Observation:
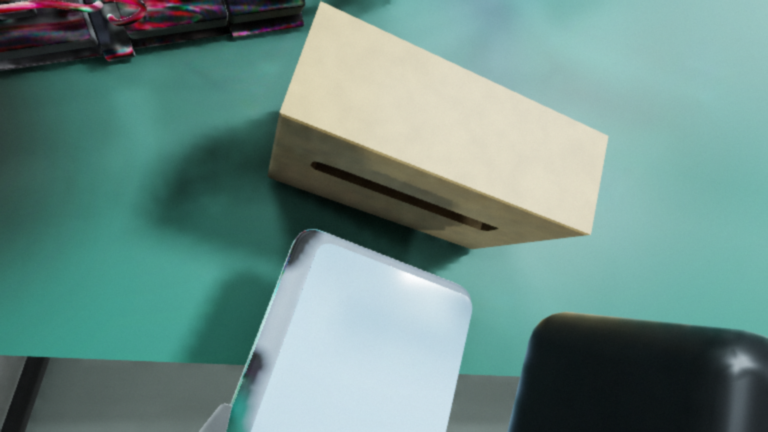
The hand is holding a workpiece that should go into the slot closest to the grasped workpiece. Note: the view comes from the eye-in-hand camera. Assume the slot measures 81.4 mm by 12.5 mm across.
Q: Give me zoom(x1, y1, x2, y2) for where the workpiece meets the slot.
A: zoom(110, 2, 540, 432)
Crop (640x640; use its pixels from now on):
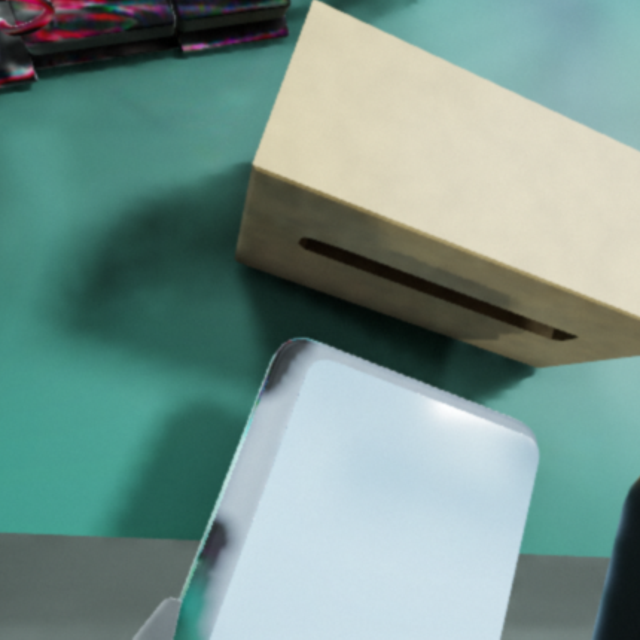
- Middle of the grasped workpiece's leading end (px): x=417, y=382
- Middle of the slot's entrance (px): x=441, y=292
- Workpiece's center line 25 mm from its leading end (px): x=390, y=472
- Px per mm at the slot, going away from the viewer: 1.0
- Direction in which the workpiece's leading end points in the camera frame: [0.28, -0.89, 0.35]
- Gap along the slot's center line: 25 mm
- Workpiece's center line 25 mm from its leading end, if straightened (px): x=391, y=473
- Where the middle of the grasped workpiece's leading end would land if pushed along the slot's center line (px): x=441, y=296
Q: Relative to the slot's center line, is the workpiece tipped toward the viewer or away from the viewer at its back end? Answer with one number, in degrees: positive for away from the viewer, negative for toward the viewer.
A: -8
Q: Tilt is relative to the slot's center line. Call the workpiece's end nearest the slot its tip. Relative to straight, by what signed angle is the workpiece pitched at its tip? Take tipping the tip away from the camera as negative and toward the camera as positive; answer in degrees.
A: -8°
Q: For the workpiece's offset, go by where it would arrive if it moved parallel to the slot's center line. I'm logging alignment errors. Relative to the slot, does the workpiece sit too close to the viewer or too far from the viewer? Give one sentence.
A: It sits too far from the viewer.
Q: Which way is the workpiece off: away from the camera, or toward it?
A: away
